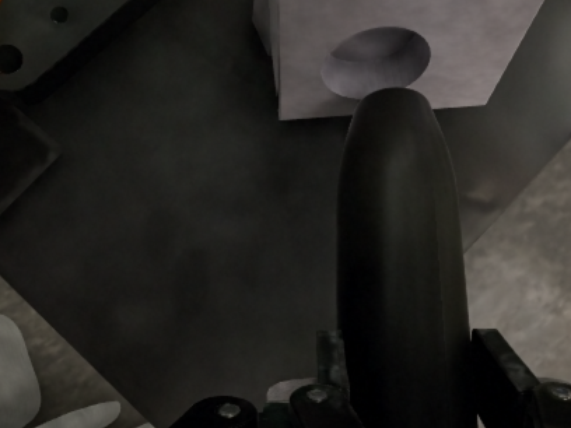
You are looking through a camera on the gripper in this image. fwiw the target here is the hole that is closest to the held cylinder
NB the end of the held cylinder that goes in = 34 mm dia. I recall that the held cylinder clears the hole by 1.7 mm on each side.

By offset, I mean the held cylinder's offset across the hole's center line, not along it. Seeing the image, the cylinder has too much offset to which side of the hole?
The right
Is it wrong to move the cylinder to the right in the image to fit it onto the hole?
Yes
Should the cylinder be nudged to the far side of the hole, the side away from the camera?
No
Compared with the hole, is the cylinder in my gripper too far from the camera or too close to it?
It's too far from the camera.
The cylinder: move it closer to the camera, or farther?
Closer
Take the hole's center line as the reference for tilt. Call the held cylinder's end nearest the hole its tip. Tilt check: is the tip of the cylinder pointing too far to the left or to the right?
right
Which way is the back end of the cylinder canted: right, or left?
It's canted left.
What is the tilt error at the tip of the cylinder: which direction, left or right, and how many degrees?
Right, 6°
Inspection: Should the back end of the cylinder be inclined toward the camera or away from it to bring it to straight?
The back end should be inclined 2° away from the camera.
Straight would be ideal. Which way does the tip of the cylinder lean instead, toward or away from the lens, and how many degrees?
Away from the lens, 2°
